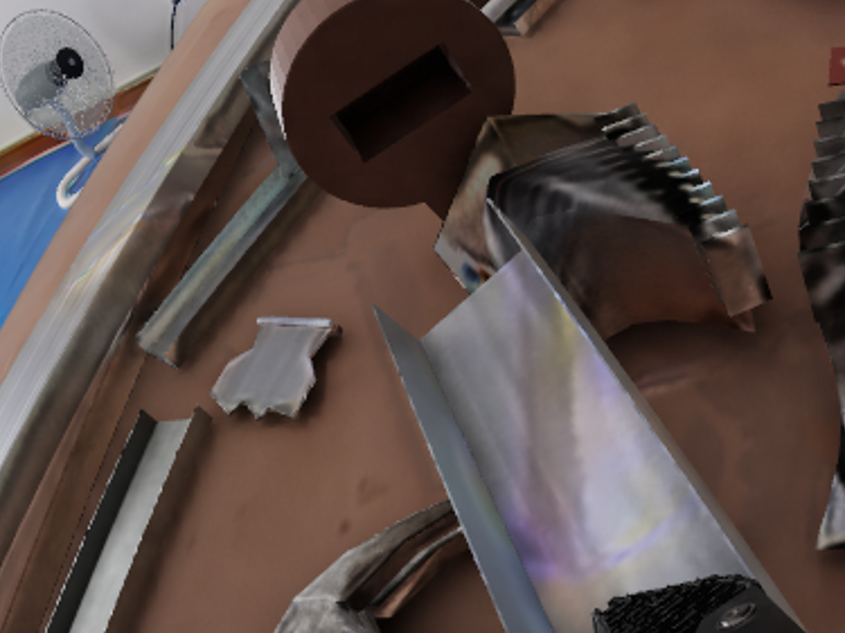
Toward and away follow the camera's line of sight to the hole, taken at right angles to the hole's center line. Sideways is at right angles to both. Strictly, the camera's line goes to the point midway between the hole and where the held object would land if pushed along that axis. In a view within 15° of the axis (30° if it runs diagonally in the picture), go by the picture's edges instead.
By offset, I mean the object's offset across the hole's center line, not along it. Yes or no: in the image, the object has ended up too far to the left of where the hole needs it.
Yes
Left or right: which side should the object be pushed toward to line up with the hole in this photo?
right
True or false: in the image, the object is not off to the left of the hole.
False
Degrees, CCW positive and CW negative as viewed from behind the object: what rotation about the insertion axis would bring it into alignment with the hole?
-10°
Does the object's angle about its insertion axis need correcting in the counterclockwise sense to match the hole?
No.
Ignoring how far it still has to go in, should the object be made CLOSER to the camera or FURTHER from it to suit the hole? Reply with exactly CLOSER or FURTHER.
CLOSER
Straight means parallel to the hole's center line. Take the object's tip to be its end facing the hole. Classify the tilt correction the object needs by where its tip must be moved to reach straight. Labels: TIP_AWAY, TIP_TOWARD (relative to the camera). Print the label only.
TIP_TOWARD
